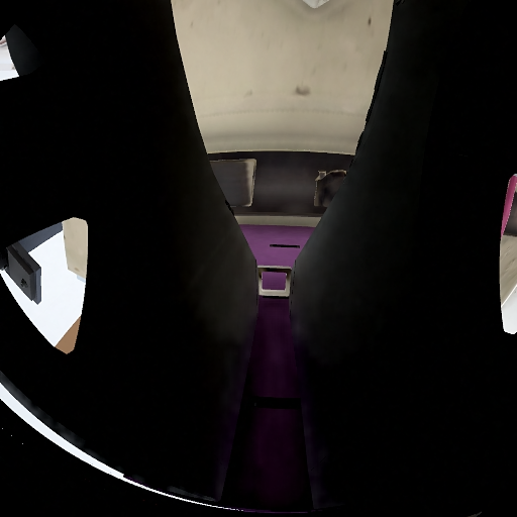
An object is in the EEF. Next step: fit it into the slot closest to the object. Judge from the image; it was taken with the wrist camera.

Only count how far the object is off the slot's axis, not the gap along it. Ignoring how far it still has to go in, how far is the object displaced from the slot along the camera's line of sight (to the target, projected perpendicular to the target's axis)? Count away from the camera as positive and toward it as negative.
-3.2 mm

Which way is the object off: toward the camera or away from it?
Toward the camera, 3.2 mm.

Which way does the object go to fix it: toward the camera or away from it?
Away from the camera, 3.2 mm.

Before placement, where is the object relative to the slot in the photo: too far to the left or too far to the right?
It's too far to the left.

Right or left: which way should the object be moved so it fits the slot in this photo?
right

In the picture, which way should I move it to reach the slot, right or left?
right
